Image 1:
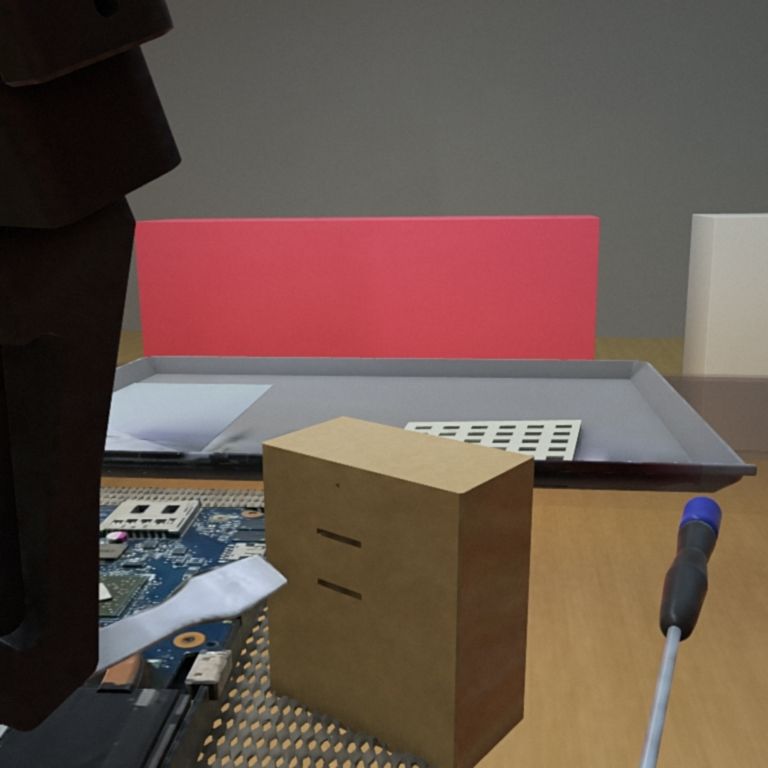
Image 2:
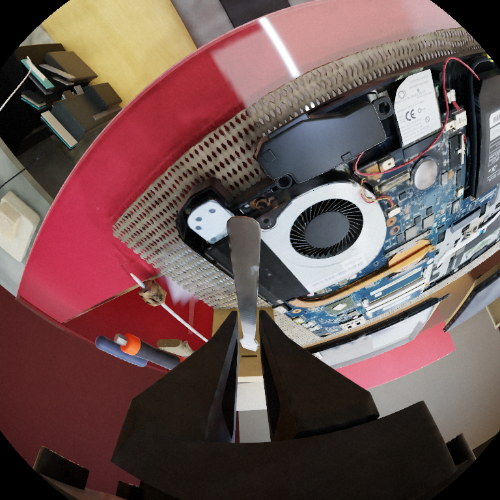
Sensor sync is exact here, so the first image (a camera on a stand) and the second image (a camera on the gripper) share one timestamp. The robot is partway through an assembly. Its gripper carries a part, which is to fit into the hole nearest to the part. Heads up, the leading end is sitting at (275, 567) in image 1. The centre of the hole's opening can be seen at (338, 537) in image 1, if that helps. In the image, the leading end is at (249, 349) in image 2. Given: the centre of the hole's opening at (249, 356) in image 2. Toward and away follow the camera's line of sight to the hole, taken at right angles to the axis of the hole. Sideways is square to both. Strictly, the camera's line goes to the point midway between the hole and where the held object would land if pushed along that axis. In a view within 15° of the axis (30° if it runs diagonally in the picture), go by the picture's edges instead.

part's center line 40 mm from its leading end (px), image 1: (113, 645)
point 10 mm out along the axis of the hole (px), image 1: (308, 552)
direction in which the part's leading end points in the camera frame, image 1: [0.61, -0.17, 0.78]
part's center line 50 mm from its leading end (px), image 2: (247, 323)
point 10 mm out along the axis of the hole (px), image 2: (249, 353)
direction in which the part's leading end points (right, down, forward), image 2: [0.02, 0.69, 0.72]
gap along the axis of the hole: 19.8 mm
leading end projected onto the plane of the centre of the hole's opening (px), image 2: (249, 356)
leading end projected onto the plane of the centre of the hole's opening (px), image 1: (336, 537)

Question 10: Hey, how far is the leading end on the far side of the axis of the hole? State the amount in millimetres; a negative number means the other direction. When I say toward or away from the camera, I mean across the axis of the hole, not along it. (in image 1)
0.5

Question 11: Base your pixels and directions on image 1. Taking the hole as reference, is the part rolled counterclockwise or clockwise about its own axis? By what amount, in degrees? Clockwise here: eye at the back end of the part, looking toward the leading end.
clockwise, 18°

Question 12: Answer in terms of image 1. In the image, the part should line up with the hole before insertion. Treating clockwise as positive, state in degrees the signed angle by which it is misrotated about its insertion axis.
+18°

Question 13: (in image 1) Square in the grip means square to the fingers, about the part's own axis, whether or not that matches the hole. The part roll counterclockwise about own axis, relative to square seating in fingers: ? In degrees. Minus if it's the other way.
-18

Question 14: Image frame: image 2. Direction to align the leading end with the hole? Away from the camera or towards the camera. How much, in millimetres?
towards, 0.1 mm
